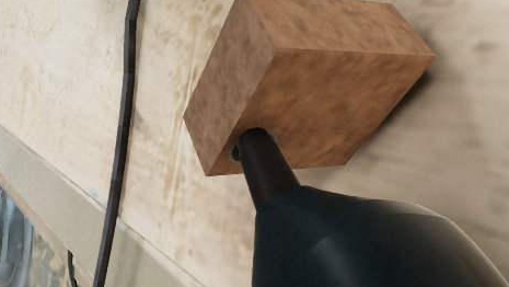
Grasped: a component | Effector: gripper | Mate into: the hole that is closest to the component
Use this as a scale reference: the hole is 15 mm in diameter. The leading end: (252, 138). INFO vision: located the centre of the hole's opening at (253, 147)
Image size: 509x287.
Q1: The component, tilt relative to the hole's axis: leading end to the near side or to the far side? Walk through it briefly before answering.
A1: If it were straight, the component would be seen about 59° from end-on
It's seen about 53° from end-on
Its rear end leans 59 - 53 = 6° to the near side, so its leading end points to the far side
So: Far side
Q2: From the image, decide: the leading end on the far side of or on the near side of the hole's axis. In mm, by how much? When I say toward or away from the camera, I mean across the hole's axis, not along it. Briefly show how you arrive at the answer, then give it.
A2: Leading end at (252, 138), hole at (253, 147)
Gap along the axis ≈ 0.5 mm
Pushed straight in, it lands at (251, 137)
Its miss has a component of 10.4 px to the near side
Scale that way ≈ 1.64 px/mm
Offset = 10.4 / 1.64 = 6.3 mm
So: Near side, 6.3 mm
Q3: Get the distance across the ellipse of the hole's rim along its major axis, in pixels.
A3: 46 px
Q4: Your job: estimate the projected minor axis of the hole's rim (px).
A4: 23 px
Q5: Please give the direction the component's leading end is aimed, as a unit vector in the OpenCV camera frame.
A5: [-0.28, -0.71, 0.64]
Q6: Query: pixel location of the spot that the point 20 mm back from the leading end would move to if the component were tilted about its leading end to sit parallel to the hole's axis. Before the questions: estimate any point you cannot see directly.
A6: (277, 192)
